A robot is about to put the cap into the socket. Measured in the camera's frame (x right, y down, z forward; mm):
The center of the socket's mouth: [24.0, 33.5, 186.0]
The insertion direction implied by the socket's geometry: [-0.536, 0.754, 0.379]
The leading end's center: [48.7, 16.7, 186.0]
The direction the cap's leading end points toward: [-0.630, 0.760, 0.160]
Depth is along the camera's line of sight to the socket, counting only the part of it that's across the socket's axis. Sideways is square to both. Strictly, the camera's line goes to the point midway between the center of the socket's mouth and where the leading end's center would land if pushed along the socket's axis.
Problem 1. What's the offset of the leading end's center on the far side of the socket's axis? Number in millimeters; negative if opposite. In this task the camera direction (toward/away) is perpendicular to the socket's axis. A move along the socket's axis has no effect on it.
12.9

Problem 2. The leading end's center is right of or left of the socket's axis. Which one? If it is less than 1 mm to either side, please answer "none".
right

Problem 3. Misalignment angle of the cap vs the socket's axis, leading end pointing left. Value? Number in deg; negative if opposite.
1

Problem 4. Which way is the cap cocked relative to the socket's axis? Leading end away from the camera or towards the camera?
towards
